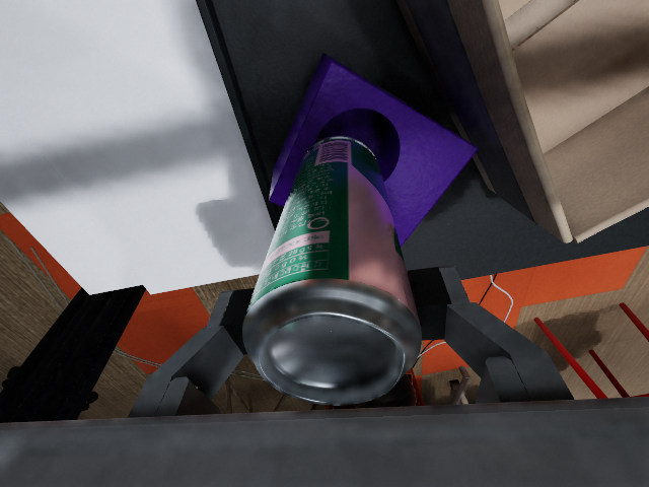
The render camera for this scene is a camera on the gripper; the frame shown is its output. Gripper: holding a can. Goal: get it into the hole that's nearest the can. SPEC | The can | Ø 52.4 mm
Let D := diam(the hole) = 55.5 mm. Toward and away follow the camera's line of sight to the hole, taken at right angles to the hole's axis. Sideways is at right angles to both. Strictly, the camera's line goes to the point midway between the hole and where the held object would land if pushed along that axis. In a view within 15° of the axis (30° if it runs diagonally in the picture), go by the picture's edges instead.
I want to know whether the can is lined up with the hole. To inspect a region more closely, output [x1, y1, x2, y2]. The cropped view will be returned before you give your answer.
[180, 90, 540, 450]
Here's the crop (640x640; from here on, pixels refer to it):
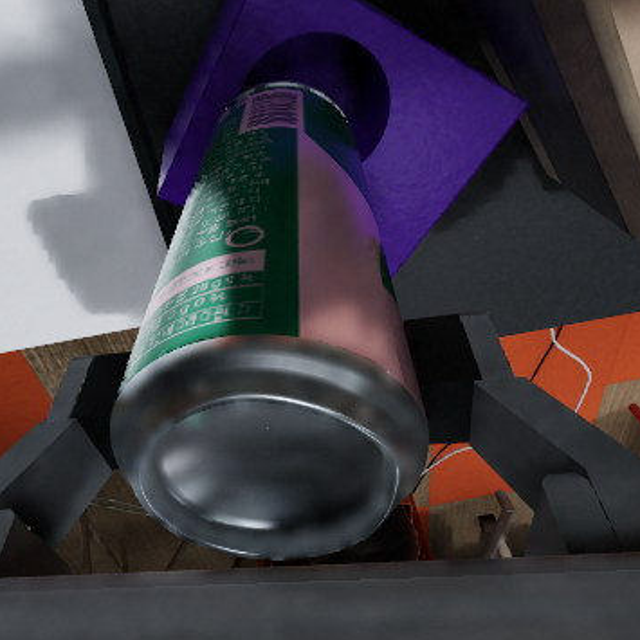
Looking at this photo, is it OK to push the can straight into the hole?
No. Tilt the can's tail end 7 degrees right and 4 degrees to the far side, pivoting on its leading end. Move the can 15.2 mm right and 6.4 mm to the near side. Then slide it straight in.
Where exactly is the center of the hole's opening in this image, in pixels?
(313,115)
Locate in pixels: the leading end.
(282,153)
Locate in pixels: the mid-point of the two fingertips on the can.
(274,351)
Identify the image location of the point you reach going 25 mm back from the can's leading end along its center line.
(280,183)
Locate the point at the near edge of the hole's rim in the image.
(287,39)
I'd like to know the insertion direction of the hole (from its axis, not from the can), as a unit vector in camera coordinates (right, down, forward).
[-0.08, -0.59, 0.80]
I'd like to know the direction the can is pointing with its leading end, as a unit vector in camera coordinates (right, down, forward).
[0.06, -0.57, 0.82]
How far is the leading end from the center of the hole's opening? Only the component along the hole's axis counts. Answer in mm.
5.5 mm
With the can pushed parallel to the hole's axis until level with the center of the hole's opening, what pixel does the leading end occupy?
(280,147)
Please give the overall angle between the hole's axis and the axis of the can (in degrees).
8
